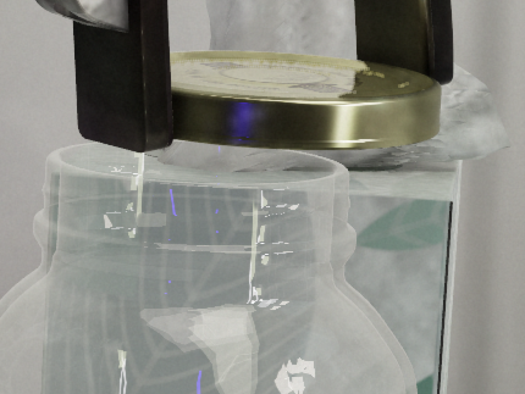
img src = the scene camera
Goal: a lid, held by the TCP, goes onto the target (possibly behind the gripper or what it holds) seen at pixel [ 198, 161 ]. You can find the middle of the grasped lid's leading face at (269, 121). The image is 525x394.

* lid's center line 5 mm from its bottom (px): (270, 96)
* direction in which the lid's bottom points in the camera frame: [-0.05, 0.98, 0.17]
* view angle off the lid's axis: 81°
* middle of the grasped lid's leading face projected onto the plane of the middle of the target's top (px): (267, 156)
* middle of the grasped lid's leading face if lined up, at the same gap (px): (199, 125)
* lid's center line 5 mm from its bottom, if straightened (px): (270, 96)

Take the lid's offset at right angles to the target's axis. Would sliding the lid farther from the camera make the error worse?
Yes

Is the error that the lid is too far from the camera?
Yes

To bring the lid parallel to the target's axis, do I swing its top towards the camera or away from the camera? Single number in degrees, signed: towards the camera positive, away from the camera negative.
-1
